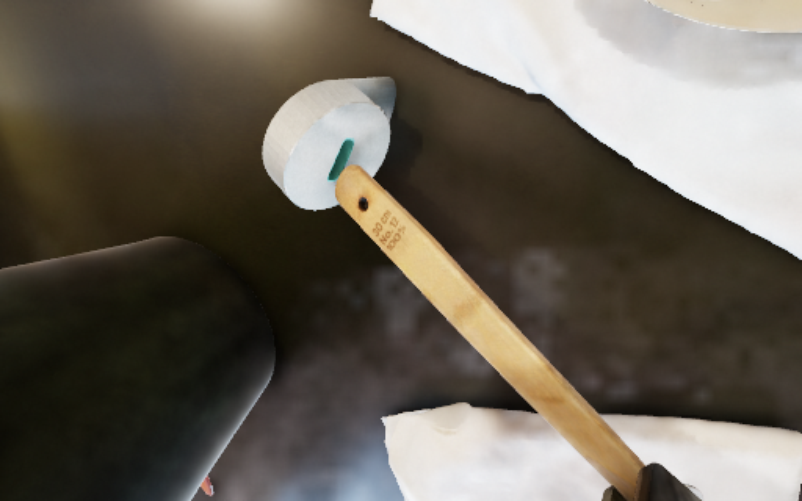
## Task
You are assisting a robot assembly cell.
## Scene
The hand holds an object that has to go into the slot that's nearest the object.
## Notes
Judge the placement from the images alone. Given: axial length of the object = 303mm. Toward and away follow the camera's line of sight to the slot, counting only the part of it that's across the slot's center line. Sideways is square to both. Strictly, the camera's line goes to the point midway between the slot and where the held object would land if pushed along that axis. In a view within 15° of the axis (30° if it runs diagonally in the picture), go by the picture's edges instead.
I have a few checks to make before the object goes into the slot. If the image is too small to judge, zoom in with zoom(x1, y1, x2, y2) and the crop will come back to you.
zoom(290, 100, 480, 290)
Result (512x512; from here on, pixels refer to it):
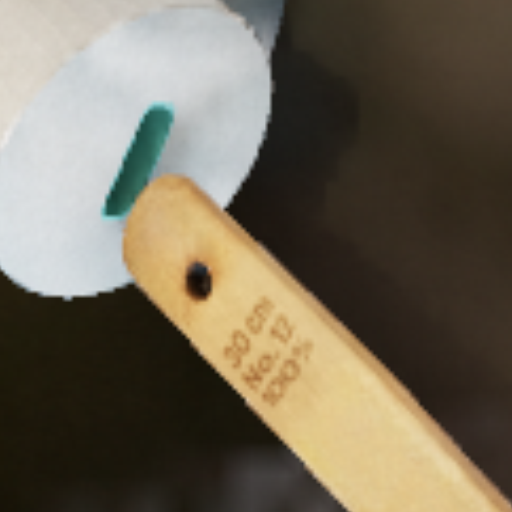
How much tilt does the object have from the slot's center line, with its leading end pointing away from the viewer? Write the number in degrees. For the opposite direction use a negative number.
-2
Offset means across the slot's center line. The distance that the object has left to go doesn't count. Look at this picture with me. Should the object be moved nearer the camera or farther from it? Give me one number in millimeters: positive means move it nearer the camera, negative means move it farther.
+7.9 mm
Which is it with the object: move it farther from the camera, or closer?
Move it closer to the camera, 7.9 mm.
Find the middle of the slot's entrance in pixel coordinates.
(139, 163)
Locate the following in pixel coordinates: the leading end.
(144, 209)
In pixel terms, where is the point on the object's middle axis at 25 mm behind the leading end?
(227, 296)
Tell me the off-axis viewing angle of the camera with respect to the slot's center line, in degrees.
53
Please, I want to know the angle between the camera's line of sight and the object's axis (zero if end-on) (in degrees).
56
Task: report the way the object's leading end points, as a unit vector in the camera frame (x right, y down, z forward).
[-0.64, -0.67, 0.37]
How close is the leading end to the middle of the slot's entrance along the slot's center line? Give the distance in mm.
2.1 mm
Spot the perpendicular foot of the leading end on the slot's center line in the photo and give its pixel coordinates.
(146, 169)
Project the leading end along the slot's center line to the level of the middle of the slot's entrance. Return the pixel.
(137, 203)
